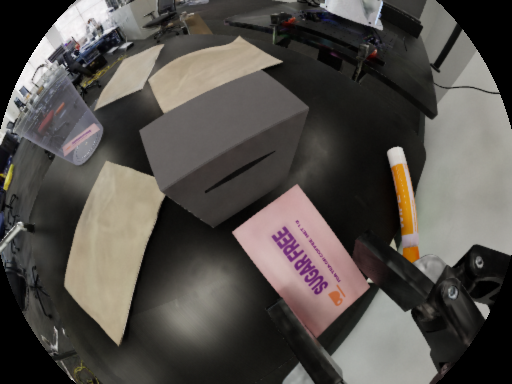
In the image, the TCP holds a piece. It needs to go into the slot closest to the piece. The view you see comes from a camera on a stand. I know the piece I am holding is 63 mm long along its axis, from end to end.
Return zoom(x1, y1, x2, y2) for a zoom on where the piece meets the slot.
zoom(160, 130, 400, 370)
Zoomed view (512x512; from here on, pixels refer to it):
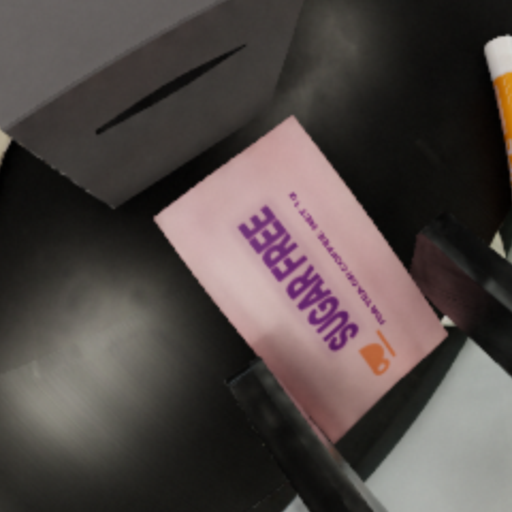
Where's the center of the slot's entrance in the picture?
(173, 86)
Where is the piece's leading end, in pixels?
(225, 163)
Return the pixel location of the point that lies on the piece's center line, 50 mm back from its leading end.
(366, 353)
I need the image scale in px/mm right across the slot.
4.7
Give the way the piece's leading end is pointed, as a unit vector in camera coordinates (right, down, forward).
[-0.58, -0.79, 0.19]
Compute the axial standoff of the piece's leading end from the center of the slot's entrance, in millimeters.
19.8 mm
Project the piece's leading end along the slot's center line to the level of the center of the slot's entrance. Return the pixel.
(171, 88)
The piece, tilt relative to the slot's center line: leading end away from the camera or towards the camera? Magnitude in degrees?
towards, 5.8°
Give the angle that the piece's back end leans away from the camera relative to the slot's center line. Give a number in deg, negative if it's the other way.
5.8
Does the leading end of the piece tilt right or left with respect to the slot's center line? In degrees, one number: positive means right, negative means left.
-0.9
